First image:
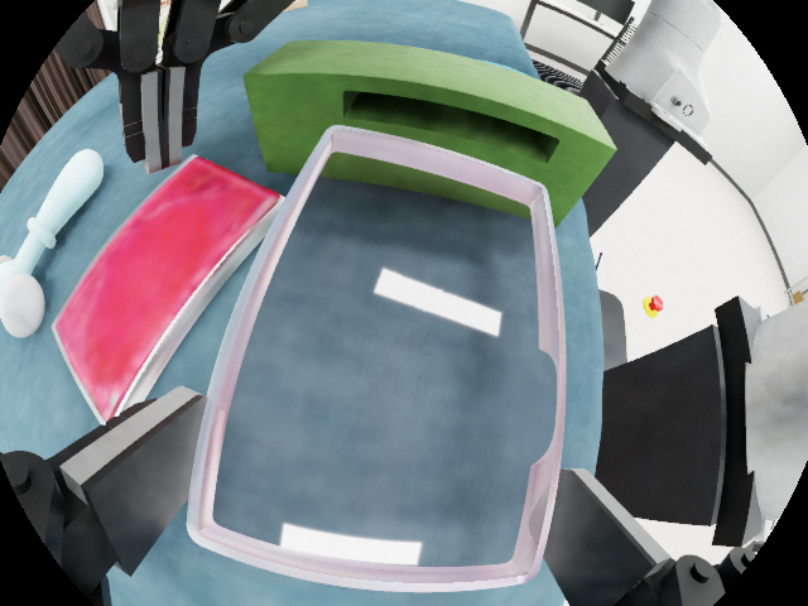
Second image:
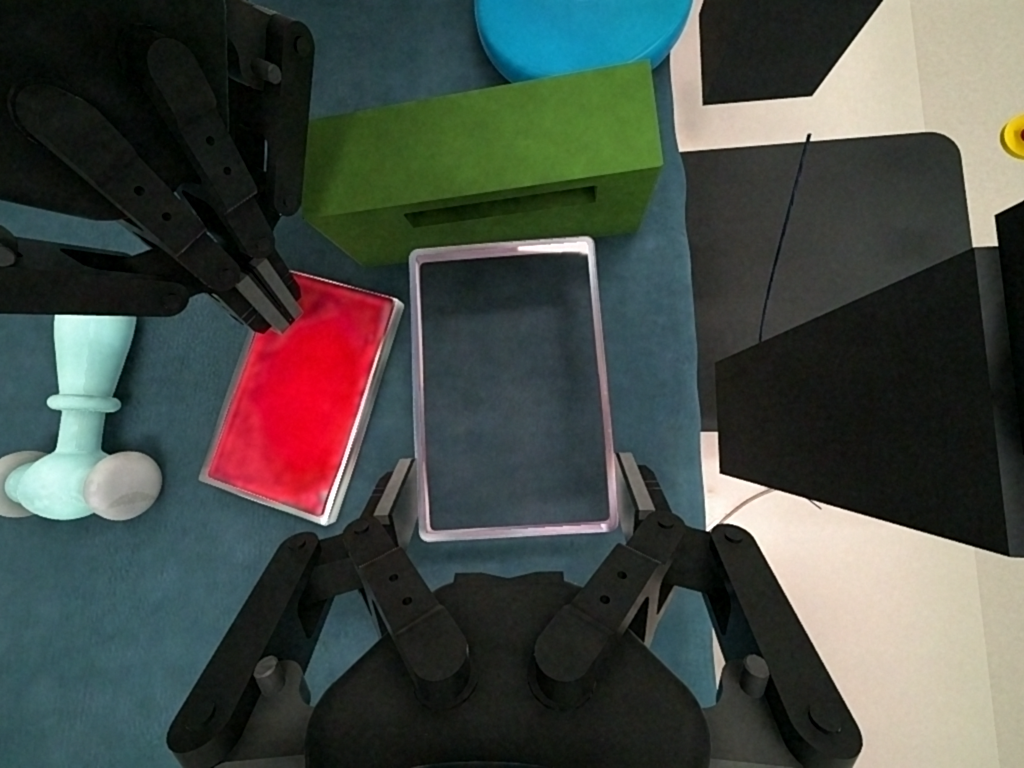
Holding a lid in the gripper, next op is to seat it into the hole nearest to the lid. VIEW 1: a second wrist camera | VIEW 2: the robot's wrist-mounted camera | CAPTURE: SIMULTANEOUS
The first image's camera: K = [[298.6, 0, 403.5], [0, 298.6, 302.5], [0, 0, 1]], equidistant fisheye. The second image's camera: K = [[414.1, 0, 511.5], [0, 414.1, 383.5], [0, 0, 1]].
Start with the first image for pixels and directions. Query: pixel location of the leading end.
(440, 159)
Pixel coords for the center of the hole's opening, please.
(452, 121)
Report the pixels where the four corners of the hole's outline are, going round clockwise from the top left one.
(342, 89), (561, 140), (547, 163), (343, 118)
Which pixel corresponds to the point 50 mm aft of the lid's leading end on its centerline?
(421, 277)
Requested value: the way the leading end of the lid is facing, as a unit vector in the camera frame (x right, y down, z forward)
[0.17, -0.89, 0.41]
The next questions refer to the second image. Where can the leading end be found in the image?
(501, 247)
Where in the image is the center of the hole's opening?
(499, 207)
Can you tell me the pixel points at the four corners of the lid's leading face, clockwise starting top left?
(410, 248), (591, 233), (588, 245), (417, 259)
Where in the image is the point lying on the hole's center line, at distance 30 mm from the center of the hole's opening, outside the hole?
(505, 274)
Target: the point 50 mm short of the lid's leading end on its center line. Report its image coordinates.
(507, 355)
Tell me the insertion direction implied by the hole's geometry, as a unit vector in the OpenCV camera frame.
[-0.08, -0.99, 0.12]
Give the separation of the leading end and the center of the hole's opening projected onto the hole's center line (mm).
13 mm
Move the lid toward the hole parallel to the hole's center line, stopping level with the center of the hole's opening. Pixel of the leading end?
(498, 219)
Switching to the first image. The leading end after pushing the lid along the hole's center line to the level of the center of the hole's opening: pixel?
(442, 140)
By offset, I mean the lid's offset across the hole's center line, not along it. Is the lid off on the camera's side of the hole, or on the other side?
the other side
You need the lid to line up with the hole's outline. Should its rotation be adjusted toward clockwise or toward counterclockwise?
It should be adjusted toward counterclockwise.
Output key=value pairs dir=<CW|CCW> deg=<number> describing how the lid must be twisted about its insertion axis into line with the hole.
dir=CCW deg=4
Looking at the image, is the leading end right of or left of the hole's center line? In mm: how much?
Left, 3 mm
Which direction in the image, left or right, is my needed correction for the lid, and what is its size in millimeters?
Right, 3 mm
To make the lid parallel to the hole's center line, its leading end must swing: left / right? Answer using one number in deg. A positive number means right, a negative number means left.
-1
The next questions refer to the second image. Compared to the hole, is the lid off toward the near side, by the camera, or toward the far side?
Toward the far side, 10 mm.
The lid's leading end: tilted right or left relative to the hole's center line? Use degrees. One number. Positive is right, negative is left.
1
